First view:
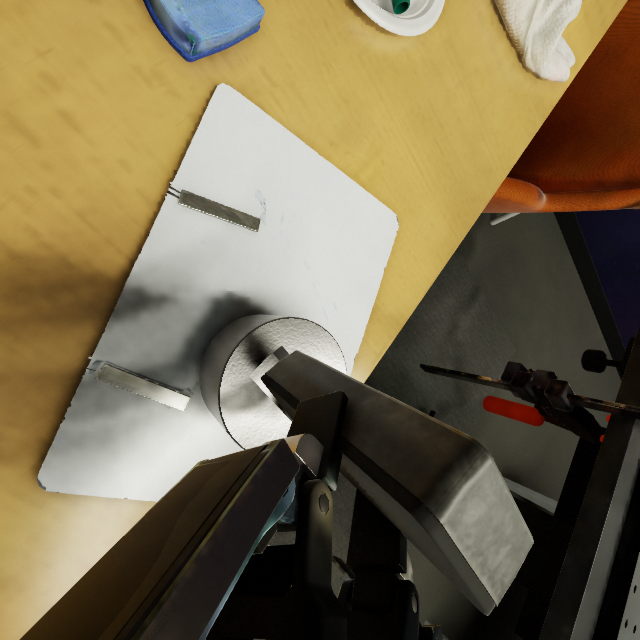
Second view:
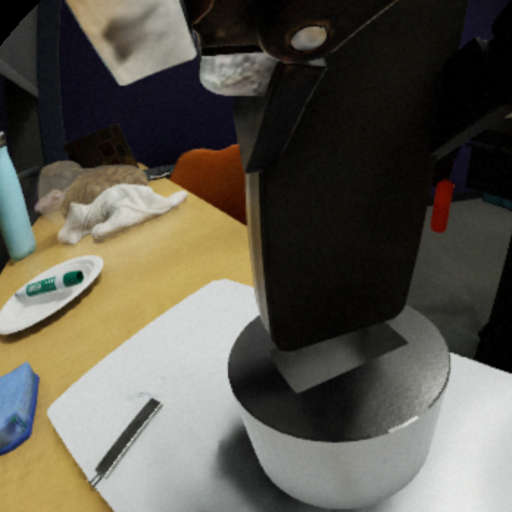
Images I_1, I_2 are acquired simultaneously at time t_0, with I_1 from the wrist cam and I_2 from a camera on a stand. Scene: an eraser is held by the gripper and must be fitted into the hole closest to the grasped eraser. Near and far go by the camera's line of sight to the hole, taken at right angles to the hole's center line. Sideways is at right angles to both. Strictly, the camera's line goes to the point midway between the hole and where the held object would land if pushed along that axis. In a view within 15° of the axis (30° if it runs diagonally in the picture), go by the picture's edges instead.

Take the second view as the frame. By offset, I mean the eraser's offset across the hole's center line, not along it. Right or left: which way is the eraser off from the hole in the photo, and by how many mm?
Left, 3.1 mm
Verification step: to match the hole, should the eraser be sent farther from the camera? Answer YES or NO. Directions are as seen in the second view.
YES
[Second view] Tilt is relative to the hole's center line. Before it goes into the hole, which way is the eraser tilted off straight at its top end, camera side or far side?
Camera side
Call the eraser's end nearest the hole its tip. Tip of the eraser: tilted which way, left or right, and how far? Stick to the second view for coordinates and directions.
3.2° to the left
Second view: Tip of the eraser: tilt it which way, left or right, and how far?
3.2° to the right
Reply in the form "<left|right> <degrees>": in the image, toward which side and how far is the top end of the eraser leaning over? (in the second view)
right 3.2
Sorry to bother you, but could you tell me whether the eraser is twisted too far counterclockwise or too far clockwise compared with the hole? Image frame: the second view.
Clockwise
